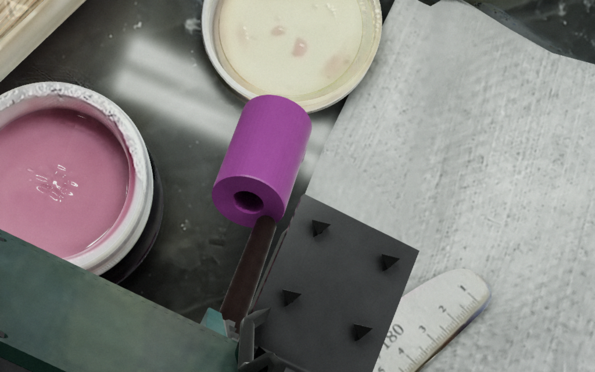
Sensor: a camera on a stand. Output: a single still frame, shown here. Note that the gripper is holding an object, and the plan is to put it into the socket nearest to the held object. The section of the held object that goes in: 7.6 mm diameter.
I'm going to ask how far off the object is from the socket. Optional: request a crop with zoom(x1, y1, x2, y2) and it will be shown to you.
zoom(220, 170, 330, 280)
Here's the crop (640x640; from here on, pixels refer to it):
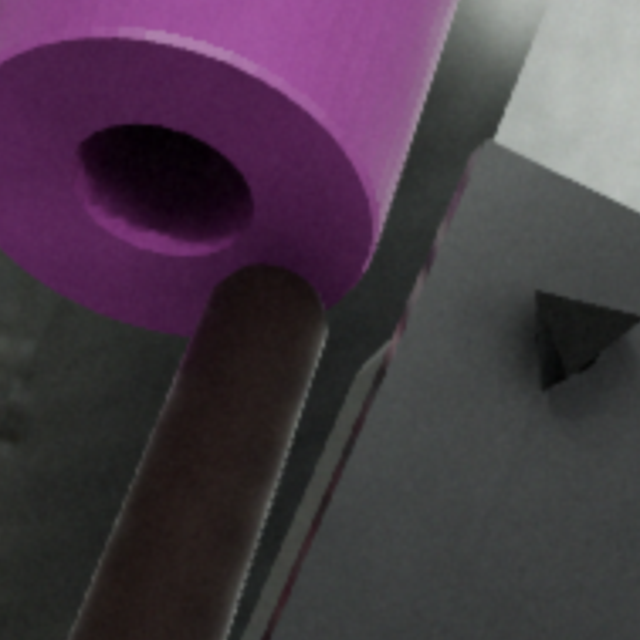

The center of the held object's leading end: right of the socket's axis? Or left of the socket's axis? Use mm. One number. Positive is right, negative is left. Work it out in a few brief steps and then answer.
Leading end at [276, 291], socket at [161, 190]
Gap along the axis ≈ 0.8 mm
Pushed straight in, it lands at [280, 279]
Its miss has a component of 142.4 px right
Scale that way ≈ 19.06 px/mm
Offset = 142.4 / 19.06 = 7.5 mm
Answer: +7.5

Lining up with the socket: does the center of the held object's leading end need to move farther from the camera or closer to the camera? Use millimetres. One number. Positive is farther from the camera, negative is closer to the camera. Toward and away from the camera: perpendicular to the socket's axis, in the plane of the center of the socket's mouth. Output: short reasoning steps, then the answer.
Leading end at [276, 291], socket at [161, 190]
Gap along the axis ≈ 0.8 mm
Pushed straight in, it lands at [280, 279]
Its miss has a component of 44.9 px farther from the camera
Scale that way ≈ 12.22 px/mm
Offset = 44.9 / 12.22 = 3.7 mm
Answer: -3.7

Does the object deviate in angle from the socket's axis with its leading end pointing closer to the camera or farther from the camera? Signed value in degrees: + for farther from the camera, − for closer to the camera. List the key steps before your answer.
Leading end at [276, 291]
10 mm back along its center line: [225, 429]
If it were straight, that would be at [229, 430]
The difference has a component of 0.4 px closer to the camera
At about 12.06 px/mm, that's 0.4 / 12.06 = 0.0 mm
Its rear end leans asin(0.0 / 10) = 0° that way
Answer: 0

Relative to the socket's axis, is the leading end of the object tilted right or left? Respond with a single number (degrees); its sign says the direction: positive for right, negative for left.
+1
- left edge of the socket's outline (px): [70, 158]
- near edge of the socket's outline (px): [181, 131]
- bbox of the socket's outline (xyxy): [68, 123, 254, 256]
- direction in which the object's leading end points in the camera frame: [0.25, -0.70, 0.67]
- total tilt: 1°
